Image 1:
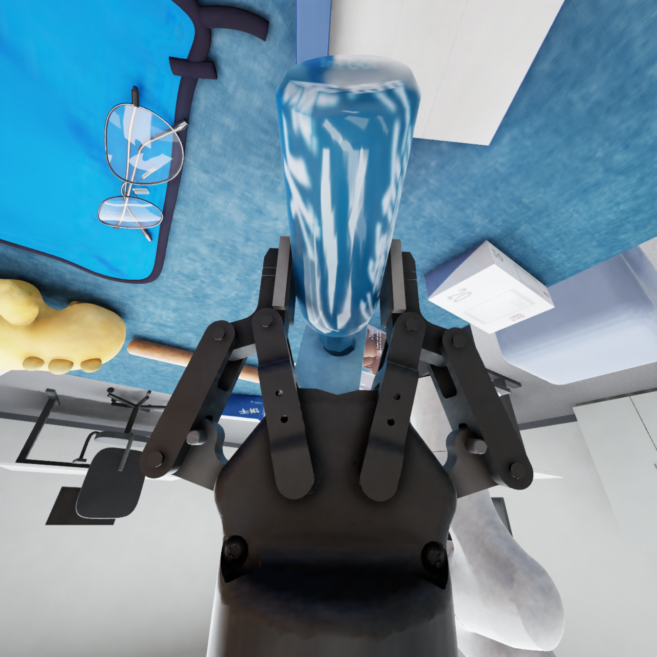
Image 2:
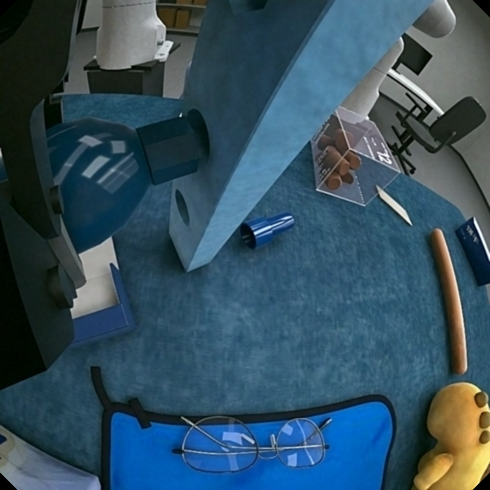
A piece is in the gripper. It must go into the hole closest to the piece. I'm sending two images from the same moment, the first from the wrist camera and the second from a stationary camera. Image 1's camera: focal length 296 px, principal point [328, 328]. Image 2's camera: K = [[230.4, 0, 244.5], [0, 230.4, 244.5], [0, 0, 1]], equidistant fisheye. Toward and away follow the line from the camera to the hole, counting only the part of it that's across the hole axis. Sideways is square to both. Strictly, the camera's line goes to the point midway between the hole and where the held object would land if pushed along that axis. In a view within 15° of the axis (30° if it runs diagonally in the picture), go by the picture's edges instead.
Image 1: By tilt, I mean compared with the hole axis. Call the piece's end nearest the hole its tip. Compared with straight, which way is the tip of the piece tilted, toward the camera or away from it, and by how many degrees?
Toward the camera, 5°
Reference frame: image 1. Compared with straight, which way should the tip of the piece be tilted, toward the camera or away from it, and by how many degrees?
Away from the camera, 5°
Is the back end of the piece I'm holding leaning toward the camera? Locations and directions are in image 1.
No.
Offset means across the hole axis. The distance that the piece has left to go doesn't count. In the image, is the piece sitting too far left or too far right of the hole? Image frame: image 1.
Left
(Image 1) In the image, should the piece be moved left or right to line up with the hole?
Right
